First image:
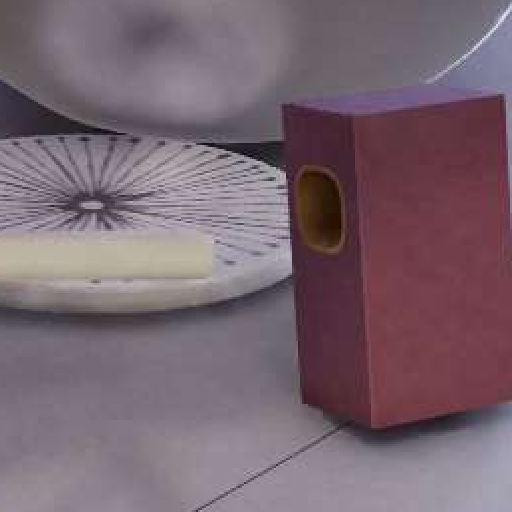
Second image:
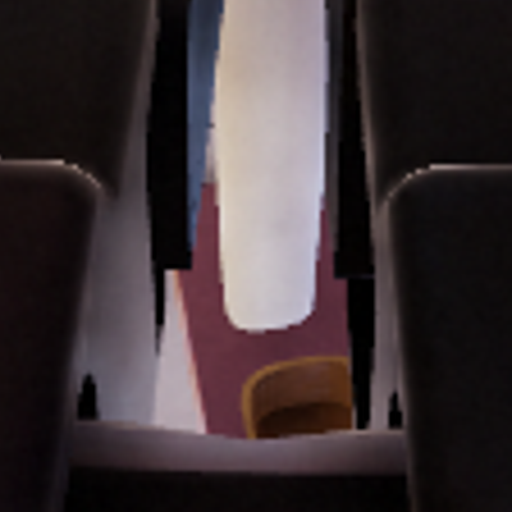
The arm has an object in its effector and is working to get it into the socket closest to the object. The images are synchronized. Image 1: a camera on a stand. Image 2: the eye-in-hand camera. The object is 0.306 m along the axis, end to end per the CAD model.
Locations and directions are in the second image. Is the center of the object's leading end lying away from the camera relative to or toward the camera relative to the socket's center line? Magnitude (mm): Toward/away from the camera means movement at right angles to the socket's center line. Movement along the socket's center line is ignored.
Away, 3.0 mm
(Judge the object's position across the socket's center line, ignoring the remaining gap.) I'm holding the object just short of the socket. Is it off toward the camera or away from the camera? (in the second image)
It's off away from the camera.
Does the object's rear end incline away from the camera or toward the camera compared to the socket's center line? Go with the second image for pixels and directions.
Toward
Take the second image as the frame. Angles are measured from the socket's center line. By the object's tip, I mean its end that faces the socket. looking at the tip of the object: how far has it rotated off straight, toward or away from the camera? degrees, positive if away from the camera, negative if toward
+7°
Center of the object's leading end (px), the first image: [204, 254]
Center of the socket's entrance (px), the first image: [319, 209]
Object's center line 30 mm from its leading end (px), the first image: [59, 259]
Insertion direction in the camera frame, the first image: [0.86, -0.16, 0.48]
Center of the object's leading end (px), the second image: [268, 300]
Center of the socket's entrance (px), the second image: [310, 409]
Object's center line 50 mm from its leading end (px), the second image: [267, 130]
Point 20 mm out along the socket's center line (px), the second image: [311, 348]
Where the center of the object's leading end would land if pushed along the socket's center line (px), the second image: [270, 391]
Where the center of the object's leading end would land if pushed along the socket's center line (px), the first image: [334, 232]
